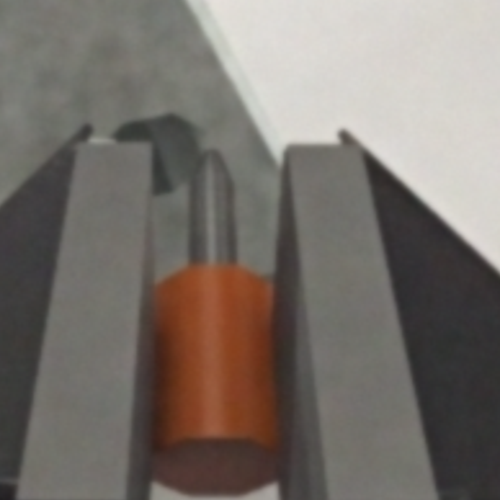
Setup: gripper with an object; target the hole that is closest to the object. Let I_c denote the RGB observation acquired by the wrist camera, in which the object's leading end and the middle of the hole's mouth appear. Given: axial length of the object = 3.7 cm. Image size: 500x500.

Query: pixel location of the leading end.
(211, 152)
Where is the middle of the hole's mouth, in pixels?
(149, 159)
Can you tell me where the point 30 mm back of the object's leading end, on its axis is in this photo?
(214, 398)
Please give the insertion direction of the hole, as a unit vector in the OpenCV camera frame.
[-0.29, -0.73, 0.62]
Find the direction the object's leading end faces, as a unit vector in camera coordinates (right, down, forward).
[0.00, -0.77, 0.64]
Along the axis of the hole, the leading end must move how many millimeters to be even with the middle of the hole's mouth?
4.2 mm
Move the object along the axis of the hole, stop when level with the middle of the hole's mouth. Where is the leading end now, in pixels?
(200, 126)
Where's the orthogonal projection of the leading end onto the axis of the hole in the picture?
(159, 186)
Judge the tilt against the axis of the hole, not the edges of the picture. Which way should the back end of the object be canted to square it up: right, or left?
It should be canted right.
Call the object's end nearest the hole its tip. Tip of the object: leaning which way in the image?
Right
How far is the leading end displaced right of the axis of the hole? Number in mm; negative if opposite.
6.6
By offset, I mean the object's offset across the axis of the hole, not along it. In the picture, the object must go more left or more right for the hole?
More left
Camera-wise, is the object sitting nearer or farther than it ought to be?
nearer
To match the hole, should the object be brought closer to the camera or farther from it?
Farther
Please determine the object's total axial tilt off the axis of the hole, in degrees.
17°
